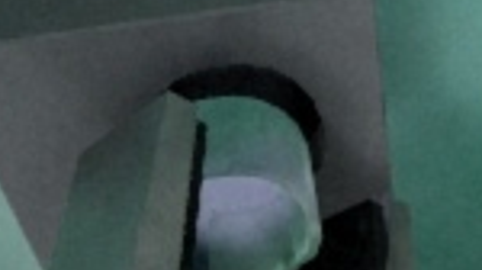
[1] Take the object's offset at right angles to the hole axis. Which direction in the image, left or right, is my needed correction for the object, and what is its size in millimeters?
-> Right, 1.5 mm

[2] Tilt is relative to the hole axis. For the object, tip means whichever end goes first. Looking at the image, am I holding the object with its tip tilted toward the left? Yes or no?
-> Yes

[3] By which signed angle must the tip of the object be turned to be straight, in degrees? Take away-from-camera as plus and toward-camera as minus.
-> +3.6°

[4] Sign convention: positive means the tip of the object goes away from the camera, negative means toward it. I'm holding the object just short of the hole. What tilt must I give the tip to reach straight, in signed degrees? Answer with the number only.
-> 3.6

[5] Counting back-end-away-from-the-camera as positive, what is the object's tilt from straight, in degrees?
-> 3.6 degrees
